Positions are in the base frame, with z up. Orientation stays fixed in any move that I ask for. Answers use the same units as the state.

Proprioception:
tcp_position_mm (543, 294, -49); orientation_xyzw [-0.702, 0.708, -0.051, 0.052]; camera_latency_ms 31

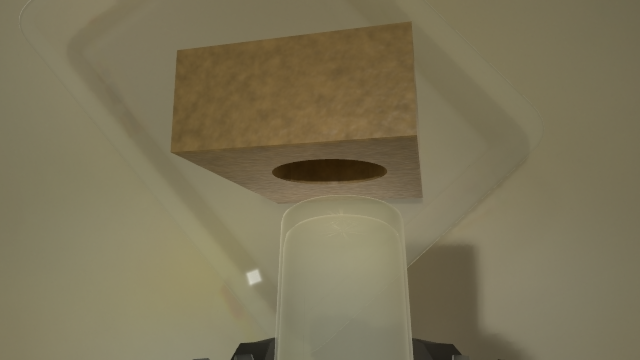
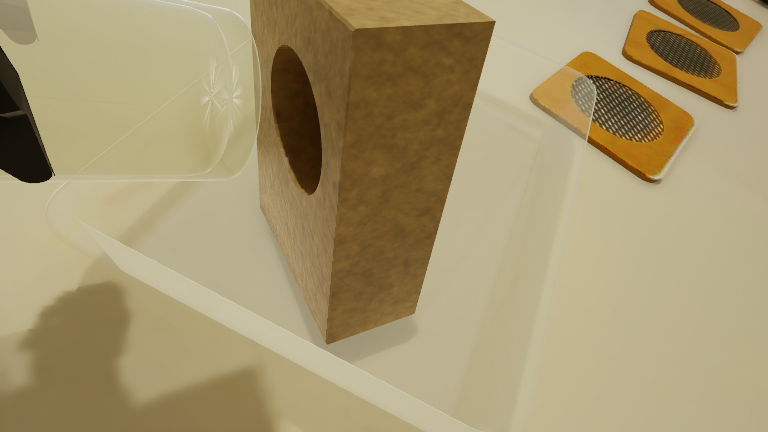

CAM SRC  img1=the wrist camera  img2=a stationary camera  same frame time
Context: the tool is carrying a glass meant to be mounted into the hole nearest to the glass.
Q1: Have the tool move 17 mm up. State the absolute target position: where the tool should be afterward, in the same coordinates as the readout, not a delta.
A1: (543, 294, -32)
